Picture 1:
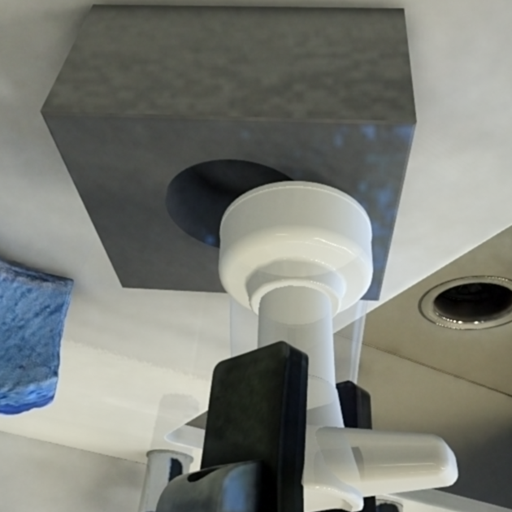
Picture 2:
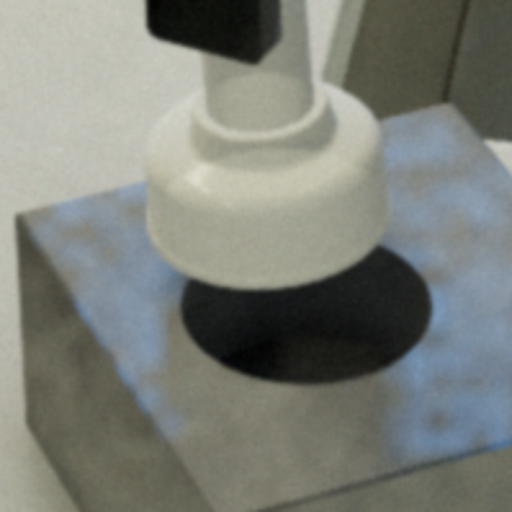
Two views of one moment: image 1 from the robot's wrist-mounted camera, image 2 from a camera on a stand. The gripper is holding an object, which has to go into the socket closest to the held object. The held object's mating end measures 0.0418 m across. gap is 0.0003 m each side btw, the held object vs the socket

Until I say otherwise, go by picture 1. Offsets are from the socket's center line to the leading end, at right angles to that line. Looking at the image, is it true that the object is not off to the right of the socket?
No
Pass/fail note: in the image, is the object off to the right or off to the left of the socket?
Off to the right
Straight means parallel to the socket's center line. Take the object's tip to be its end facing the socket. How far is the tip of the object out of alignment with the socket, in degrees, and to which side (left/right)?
2 degrees, left
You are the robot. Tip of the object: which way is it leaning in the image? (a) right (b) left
b
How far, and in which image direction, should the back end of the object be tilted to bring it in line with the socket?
2° to the left
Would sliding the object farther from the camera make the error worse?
No
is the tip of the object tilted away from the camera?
yes
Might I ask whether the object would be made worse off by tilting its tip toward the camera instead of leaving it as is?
No
